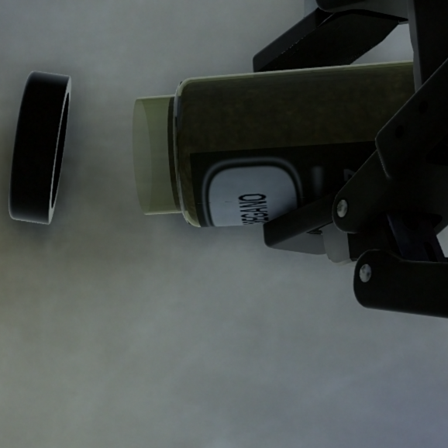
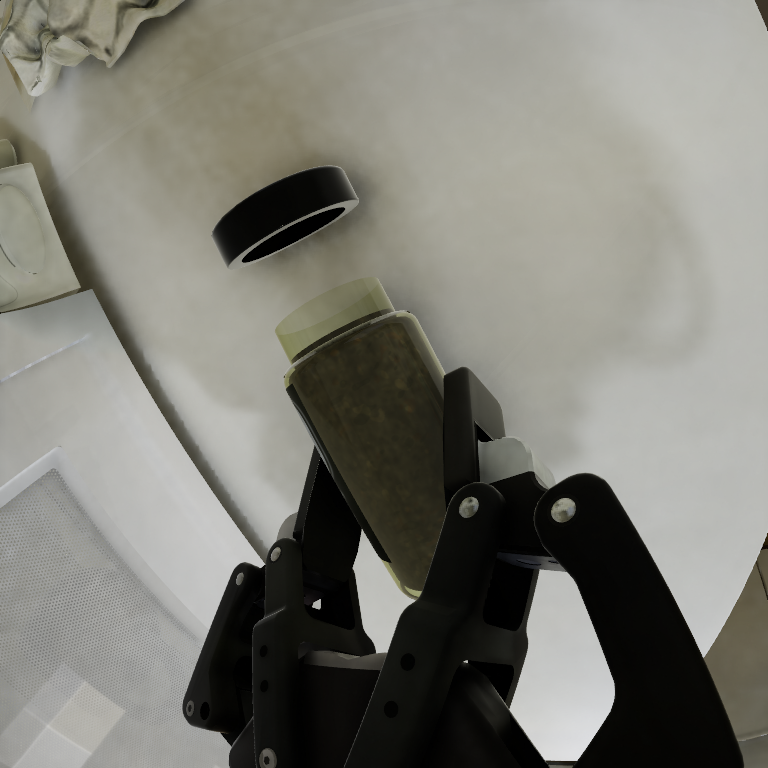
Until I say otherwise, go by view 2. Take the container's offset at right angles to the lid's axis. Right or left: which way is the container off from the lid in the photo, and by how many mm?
Left, 0.9 mm
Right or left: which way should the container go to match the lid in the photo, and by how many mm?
Right, 0.9 mm
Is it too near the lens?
Yes
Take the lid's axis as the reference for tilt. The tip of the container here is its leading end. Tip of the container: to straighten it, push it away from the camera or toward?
Toward
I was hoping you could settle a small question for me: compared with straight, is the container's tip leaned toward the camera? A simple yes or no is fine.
No
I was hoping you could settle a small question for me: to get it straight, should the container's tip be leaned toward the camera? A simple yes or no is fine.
Yes
